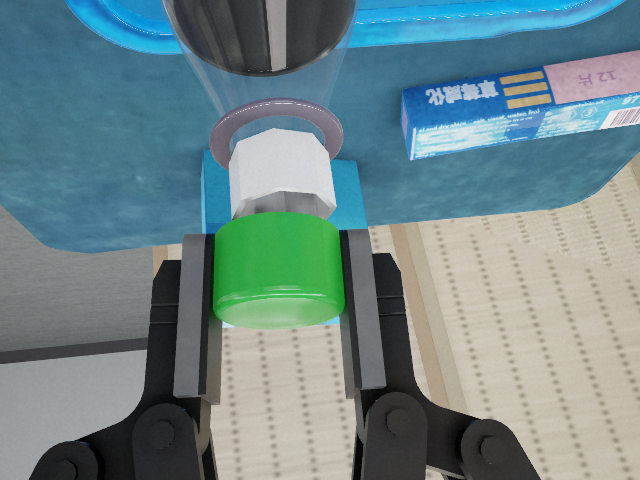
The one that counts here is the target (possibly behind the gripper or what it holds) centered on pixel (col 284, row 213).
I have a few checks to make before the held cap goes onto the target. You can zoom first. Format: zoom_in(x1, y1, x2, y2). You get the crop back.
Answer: zoom_in(170, 90, 400, 320)
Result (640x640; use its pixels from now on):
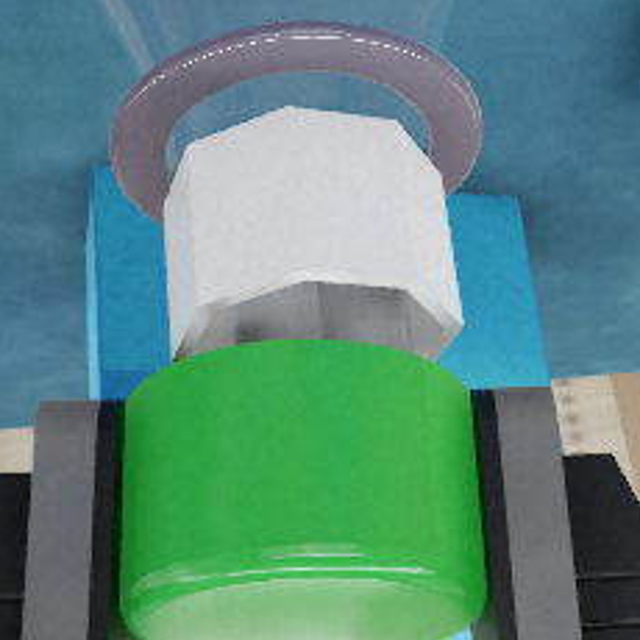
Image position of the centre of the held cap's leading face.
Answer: (300, 417)
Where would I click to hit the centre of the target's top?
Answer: (318, 343)
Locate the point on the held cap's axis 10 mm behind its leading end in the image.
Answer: (303, 523)
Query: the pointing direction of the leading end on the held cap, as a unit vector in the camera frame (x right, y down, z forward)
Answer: [-0.06, -0.91, 0.40]
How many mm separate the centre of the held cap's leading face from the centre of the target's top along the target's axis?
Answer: 4 mm
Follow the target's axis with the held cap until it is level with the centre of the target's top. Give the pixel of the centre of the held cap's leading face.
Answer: (296, 373)
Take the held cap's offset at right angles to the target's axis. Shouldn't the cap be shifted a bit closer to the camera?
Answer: Yes
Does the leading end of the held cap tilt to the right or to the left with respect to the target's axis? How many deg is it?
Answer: 3 deg right
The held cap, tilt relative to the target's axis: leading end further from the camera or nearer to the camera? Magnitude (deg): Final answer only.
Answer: 1 deg nearer
